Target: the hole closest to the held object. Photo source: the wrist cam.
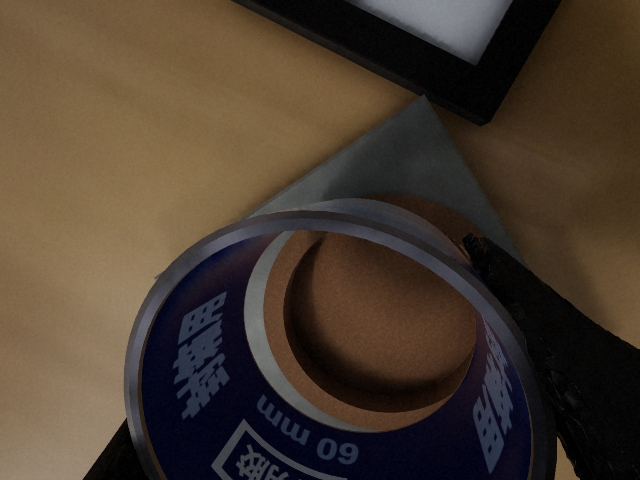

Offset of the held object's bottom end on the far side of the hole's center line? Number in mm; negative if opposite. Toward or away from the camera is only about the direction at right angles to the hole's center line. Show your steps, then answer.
Leading end at [351, 325], hole at [384, 319]
Gap along the axis ≈ 31.0 mm
Pushed straight in, it lands at [355, 295]
Its miss has a component of 22.5 px nearer to the camera
Scale that way ≈ 2.31 px/mm
Offset = 22.5 / 2.31 = 9.7 mm
Final answer: -9.7

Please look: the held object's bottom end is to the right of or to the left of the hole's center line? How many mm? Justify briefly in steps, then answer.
Leading end at [351, 325], hole at [384, 319]
Gap along the axis ≈ 31.0 mm
Pushed straight in, it lands at [355, 295]
Its miss has a component of 28.8 px to the left
Scale that way ≈ 2.44 px/mm
Offset = 28.8 / 2.44 = 11.8 mm
Final answer: left, 11.8 mm

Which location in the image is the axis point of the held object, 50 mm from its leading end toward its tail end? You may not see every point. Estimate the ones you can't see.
[314, 419]

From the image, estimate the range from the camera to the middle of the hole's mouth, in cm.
15.6 cm

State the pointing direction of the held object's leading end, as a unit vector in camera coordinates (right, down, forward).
[0.23, -0.15, 0.96]

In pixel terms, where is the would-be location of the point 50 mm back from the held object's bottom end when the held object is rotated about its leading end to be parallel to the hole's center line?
[338, 426]

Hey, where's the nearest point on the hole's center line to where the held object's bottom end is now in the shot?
[387, 354]
